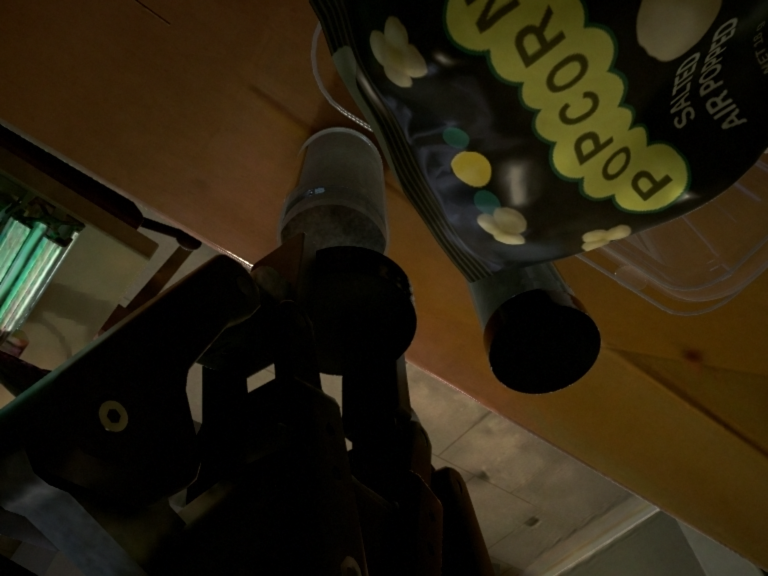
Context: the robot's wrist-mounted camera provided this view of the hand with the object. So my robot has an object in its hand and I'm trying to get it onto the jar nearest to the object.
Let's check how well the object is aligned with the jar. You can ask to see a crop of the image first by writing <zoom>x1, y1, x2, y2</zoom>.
<zoom>230, 150, 480, 400</zoom>
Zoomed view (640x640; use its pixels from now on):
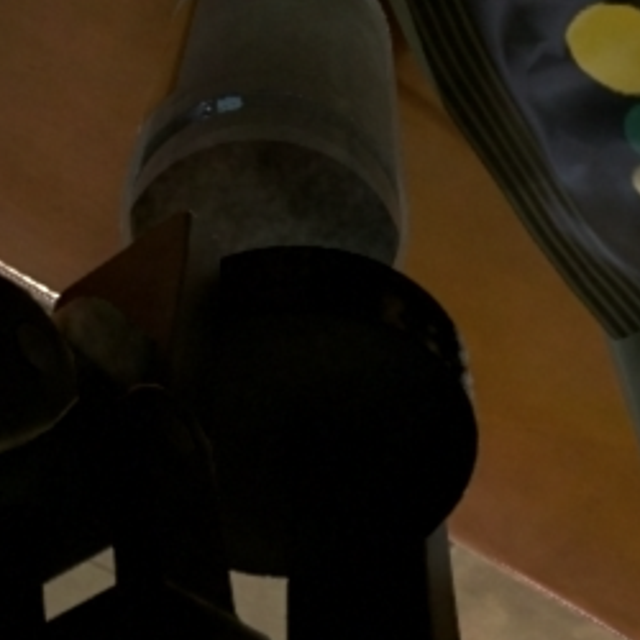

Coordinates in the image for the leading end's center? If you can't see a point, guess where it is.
(296, 388)

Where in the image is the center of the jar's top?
(264, 244)

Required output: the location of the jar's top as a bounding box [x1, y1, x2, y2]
[135, 125, 391, 353]

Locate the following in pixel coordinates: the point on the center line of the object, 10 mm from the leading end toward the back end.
(296, 440)

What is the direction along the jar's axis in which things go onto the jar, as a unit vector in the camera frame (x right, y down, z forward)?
[-0.04, -0.52, 0.85]

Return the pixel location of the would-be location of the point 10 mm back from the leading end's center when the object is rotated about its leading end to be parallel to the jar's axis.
(294, 433)

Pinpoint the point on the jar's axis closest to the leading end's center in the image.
(256, 345)

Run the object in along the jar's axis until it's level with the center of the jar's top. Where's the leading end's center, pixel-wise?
(300, 284)

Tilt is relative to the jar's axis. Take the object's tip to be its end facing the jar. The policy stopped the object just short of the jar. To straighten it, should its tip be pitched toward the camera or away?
Its tip should be pitched away from the camera.

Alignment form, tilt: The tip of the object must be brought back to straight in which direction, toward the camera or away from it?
The tip must be brought back 7° away from the camera.

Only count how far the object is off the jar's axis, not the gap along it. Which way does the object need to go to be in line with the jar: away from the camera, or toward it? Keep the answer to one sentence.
It needs to go toward the camera.

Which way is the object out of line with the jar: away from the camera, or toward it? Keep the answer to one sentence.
It is out of line away from the camera.

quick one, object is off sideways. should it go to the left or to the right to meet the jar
to the left

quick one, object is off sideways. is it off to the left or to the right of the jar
to the right
